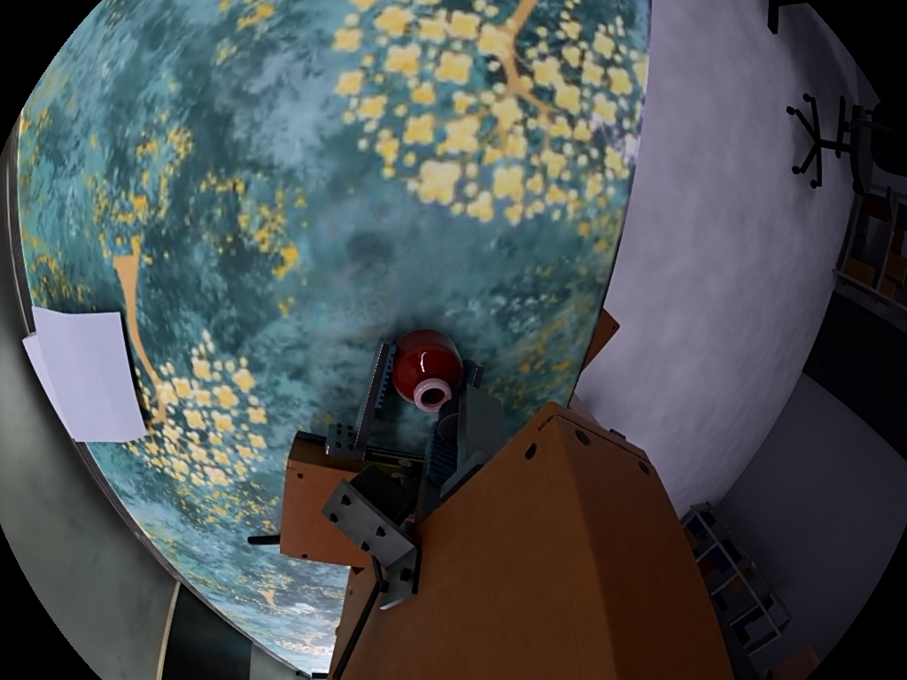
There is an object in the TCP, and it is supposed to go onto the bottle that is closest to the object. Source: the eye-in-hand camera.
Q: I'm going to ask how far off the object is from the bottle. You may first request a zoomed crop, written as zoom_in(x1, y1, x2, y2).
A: zoom_in(380, 350, 510, 480)
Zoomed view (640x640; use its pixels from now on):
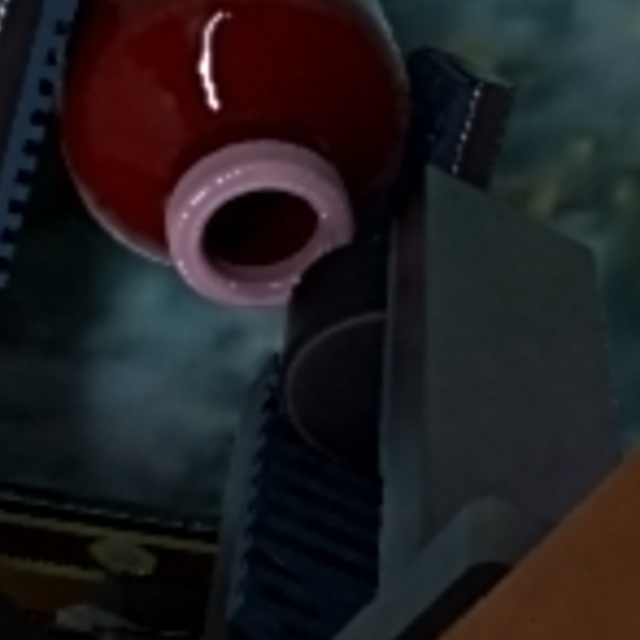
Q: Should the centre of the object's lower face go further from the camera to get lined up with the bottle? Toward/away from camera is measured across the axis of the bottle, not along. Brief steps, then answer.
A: Leading end at (395, 321), bottle at (263, 242)
Gap along the axis ≈ 7.5 mm
Pushed straight on, it lands at (382, 283)
Its miss has a component of 70.7 px further from the camera
Scale that way ≈ 6.46 px/mm
Offset = 70.7 / 6.46 = 10.9 mm
So: No
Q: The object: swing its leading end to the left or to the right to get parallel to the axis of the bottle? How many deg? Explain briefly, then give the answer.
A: Leading end at (395, 321)
10 mm back along its center line: (389, 376)
If it were straight, that would be at (412, 376)
The difference has a component of 22.9 px to the left
At about 8.79 px/mm, that's 22.9 / 8.79 = 2.6 mm
Its tail end leans asin(2.6 / 10) = 15° that way, so its leading end points to the right
So: Left, 15 degrees
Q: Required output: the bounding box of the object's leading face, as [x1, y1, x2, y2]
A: [286, 234, 504, 401]
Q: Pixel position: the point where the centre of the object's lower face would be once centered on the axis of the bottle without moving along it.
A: (272, 281)
